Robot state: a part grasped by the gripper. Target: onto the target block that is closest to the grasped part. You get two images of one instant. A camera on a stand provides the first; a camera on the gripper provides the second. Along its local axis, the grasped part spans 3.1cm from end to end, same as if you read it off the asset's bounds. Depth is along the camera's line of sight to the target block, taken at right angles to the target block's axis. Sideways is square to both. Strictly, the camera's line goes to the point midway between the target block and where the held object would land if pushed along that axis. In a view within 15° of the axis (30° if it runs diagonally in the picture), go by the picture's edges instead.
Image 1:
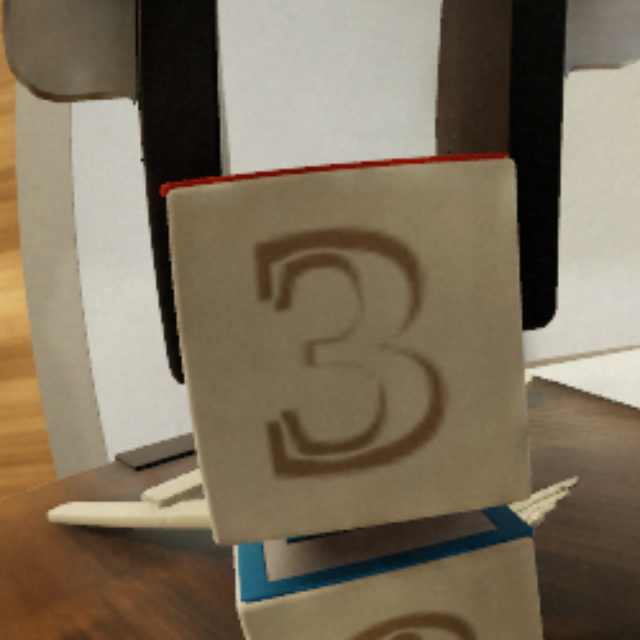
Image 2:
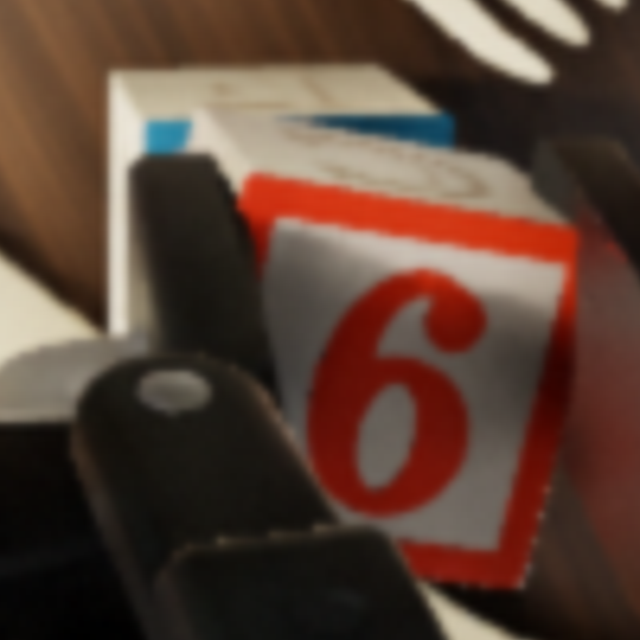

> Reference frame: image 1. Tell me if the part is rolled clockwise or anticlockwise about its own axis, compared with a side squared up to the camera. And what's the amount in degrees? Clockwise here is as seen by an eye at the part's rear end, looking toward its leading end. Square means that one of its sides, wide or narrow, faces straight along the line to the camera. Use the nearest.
Clockwise, 2.6°

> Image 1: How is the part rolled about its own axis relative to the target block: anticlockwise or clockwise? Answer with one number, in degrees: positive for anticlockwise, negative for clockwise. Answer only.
-11.2

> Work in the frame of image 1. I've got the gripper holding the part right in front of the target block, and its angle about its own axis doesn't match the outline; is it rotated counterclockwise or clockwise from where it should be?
It's rotated 11.2° clockwise from where it should be.

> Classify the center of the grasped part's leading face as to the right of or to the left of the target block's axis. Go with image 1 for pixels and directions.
Right

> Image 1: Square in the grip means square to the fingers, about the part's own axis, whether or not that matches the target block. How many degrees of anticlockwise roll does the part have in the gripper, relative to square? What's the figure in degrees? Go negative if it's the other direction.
-11.7

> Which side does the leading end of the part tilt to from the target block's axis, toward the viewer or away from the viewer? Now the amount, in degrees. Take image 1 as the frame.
Away, 1.1°

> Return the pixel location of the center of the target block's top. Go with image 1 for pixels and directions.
(363, 514)

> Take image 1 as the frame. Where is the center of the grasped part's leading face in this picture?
(371, 474)

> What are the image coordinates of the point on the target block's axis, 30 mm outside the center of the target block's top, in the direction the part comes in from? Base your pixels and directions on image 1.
(323, 228)

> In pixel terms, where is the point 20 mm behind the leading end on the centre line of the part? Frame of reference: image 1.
(344, 281)

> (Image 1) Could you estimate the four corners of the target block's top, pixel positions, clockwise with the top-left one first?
(228, 501), (452, 455), (542, 526), (235, 600)

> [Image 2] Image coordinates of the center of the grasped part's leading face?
(319, 291)

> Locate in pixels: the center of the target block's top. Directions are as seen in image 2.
(295, 270)

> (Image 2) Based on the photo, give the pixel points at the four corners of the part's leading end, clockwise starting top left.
(195, 103), (506, 158), (435, 469), (131, 422)

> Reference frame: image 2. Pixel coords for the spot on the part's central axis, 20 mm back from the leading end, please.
(359, 353)

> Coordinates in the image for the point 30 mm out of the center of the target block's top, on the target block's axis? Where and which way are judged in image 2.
(355, 355)

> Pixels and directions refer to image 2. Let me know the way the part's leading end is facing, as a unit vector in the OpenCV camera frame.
[-0.05, -0.20, 0.98]

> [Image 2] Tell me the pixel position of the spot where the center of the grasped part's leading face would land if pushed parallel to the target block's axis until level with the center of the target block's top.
(311, 280)

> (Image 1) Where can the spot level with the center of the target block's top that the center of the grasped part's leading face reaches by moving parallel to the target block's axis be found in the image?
(378, 514)
